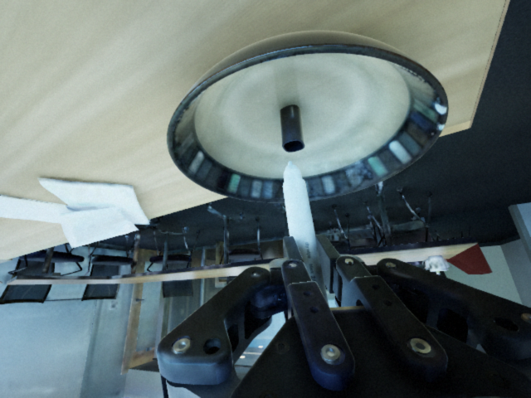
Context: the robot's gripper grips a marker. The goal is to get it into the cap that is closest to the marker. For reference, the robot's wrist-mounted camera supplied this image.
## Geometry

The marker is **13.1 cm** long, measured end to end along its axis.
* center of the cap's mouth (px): (293, 146)
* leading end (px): (290, 161)
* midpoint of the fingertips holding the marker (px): (303, 249)
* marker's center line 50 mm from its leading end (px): (298, 212)
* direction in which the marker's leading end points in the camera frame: [-0.07, -0.84, 0.54]
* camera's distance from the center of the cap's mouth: 20.9 cm
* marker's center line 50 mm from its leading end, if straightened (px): (295, 217)
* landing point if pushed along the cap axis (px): (289, 153)
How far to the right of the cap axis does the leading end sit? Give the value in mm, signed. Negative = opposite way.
-4
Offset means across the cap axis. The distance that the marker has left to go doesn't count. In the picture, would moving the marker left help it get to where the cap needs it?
No
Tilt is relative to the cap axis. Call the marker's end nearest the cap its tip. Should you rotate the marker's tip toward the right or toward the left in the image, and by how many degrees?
Toward the right, 3°
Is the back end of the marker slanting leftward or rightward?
It slants rightward.
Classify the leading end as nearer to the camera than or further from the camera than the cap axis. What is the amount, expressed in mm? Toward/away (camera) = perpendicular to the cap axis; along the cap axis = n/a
further, 11 mm
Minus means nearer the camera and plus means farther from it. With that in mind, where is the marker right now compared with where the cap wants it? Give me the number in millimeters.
+11 mm
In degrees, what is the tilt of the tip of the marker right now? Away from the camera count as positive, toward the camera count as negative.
+12°
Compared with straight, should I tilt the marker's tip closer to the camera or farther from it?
Closer to the camera.
